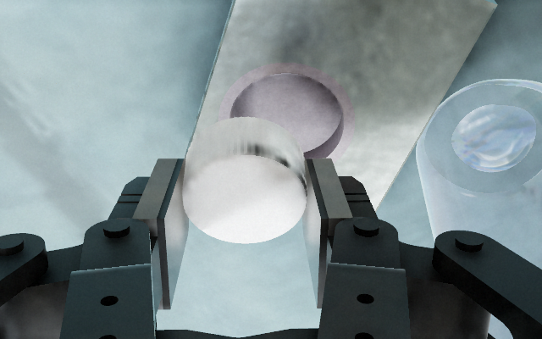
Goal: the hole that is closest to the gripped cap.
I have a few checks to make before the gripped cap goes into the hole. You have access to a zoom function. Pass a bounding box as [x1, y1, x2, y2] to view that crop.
[130, 0, 440, 310]
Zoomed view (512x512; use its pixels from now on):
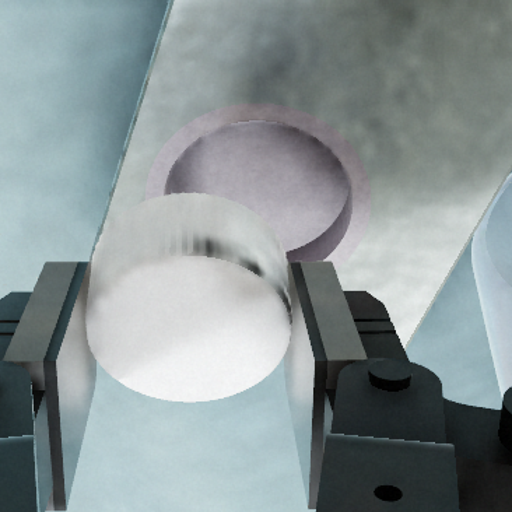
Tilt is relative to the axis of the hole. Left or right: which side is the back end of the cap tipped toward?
Right
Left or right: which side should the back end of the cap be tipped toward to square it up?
Left
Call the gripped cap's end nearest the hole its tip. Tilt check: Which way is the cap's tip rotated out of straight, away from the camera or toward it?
The tip is rotated 5° toward the camera.
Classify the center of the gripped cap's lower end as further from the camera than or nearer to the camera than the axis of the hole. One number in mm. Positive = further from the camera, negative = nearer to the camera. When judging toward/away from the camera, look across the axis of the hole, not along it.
-5.9
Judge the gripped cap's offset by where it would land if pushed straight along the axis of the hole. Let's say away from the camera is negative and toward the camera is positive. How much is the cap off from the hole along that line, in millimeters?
+5.9 mm
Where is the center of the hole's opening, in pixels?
(257, 205)
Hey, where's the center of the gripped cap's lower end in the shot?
(190, 267)
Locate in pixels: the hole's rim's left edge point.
(163, 197)
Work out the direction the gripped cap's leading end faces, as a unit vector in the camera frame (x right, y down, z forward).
[-0.02, -0.66, 0.75]
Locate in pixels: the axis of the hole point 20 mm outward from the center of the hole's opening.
(255, 266)
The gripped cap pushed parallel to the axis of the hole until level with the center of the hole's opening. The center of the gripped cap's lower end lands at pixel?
(202, 174)
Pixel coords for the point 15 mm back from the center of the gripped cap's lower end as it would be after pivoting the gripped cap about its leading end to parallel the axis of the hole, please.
(182, 324)
